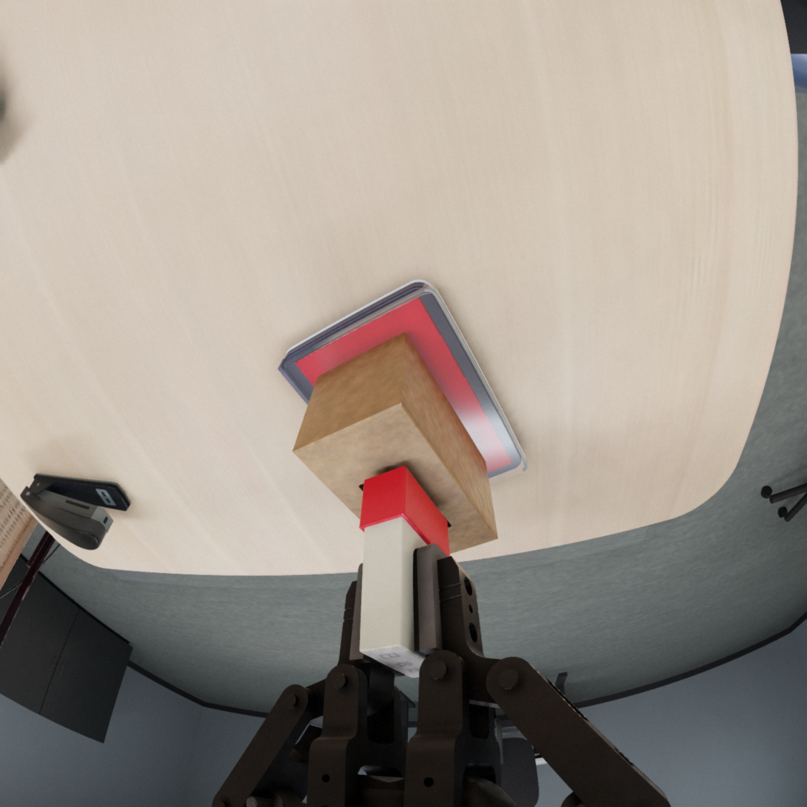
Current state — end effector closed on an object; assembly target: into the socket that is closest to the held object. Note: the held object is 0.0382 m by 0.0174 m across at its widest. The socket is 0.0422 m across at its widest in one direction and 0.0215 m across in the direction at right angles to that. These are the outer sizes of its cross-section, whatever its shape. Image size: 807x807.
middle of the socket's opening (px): (407, 507)
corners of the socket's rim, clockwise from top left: (357, 485), (404, 468), (452, 526), (409, 539)
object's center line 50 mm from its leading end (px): (407, 621)
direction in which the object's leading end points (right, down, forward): [0.01, -0.60, 0.80]
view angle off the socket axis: 51°
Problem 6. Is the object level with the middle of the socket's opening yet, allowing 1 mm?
no
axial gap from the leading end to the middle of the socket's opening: 5.8 mm
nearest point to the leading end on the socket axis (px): (407, 518)
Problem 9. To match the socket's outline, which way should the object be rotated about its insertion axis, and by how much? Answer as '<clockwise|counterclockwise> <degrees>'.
counterclockwise 2
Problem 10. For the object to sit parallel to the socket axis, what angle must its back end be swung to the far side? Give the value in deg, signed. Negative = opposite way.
0
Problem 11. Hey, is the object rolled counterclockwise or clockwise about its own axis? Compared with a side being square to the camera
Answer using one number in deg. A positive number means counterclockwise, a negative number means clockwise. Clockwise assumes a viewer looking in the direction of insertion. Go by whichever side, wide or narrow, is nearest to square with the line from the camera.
+28
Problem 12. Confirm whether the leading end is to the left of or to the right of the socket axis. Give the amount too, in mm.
right, 0.2 mm
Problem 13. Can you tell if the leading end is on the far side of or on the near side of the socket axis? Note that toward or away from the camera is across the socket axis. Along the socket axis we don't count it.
near side
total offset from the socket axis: 10.4 mm
